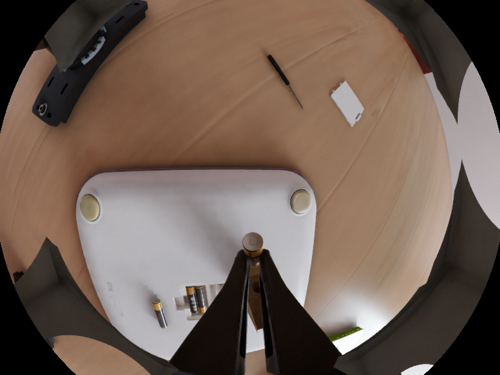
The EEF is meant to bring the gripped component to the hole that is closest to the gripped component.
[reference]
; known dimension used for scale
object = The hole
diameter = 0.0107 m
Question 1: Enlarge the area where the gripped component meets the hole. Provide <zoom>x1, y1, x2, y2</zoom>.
<zoom>190, 180, 320, 310</zoom>
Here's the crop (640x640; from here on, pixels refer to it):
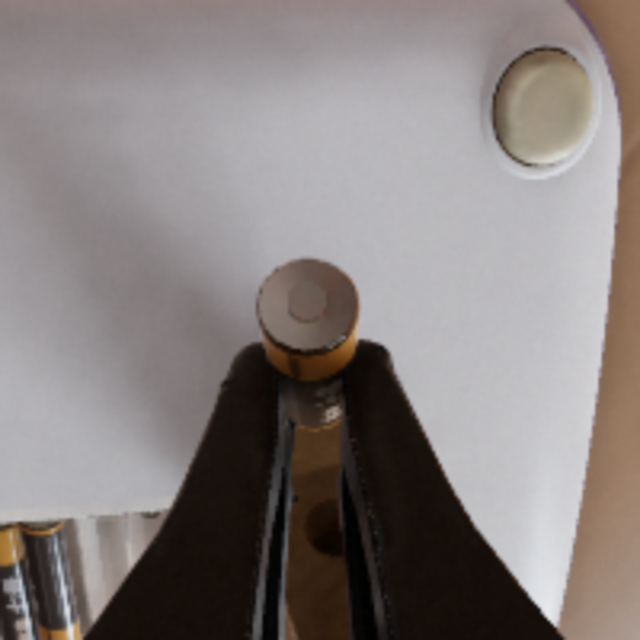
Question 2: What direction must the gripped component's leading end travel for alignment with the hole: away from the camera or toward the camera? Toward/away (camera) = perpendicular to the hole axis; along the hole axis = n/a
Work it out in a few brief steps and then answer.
Leading end at [315, 397], hole at [337, 526]
Gap along the axis ≈ 28.1 mm
Pushed straight in, it lands at [322, 482]
Its miss has a component of 44.6 px away from the camera
Scale that way ≈ 5.28 px/mm
Offset = 44.6 / 5.28 = 8.4 mm
Final answer: Toward
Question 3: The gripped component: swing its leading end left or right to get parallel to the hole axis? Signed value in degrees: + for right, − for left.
0
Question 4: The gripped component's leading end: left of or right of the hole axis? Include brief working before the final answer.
Leading end at [315, 397], hole at [337, 526]
Gap along the axis ≈ 28.1 mm
Pushed straight in, it lands at [322, 482]
Its miss has a component of 13.1 px left
Scale that way ≈ 6.11 px/mm
Offset = 13.1 / 6.11 = 2.1 mm
Final answer: Left
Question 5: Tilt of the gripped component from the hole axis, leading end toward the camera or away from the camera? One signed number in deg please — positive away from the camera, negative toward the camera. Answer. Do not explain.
20
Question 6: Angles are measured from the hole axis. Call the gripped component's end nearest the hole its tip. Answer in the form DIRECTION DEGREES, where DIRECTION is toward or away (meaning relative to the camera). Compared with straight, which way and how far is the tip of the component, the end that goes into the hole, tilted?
away 20
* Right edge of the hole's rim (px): [371, 524]
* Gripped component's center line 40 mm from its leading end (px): [308, 315]
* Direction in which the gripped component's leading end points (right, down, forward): [0.04, 0.58, 0.81]
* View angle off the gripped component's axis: 12 degrees
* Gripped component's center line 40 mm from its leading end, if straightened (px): [300, 201]
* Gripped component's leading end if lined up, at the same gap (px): [334, 446]
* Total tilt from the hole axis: 20 degrees
